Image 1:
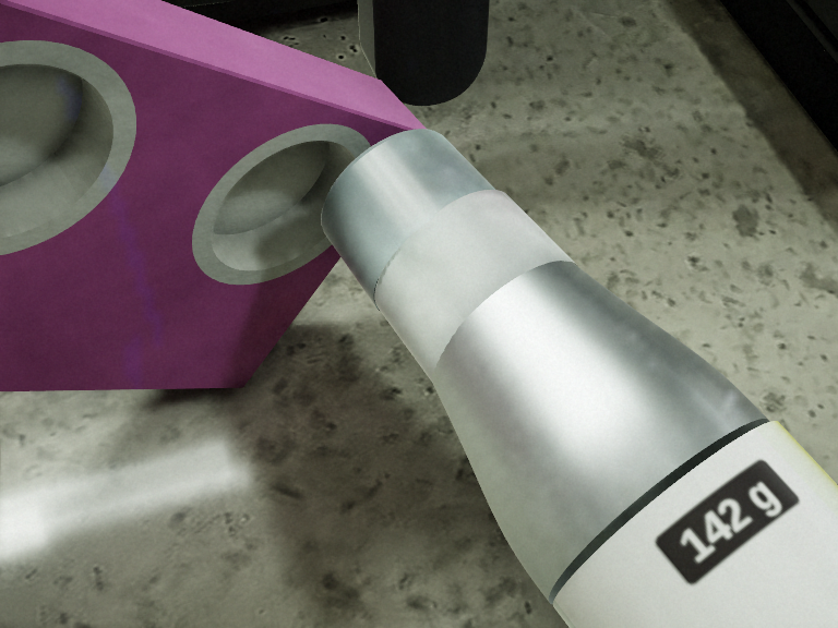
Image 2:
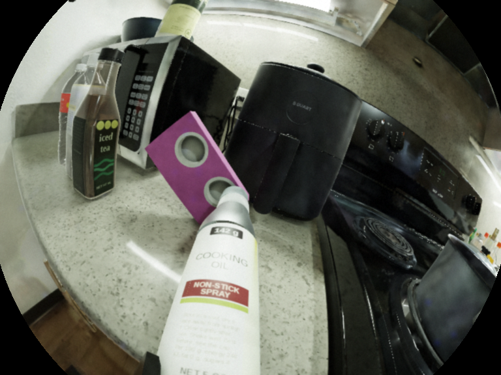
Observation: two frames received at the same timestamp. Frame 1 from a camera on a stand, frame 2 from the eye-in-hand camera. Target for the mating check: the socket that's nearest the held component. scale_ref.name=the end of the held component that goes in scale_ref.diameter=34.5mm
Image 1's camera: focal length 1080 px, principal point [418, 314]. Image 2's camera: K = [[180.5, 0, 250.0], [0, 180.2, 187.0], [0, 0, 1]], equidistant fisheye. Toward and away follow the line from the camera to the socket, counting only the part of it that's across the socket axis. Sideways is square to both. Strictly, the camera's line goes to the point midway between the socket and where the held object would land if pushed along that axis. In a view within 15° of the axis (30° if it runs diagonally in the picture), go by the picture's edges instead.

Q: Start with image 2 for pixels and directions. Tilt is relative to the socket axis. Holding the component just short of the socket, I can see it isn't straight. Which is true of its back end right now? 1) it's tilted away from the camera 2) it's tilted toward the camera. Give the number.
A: 1
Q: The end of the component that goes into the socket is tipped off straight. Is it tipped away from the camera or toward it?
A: toward
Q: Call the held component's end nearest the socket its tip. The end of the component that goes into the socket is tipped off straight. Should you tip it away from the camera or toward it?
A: away
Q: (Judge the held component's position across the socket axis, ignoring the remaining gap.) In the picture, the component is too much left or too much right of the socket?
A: Too much right
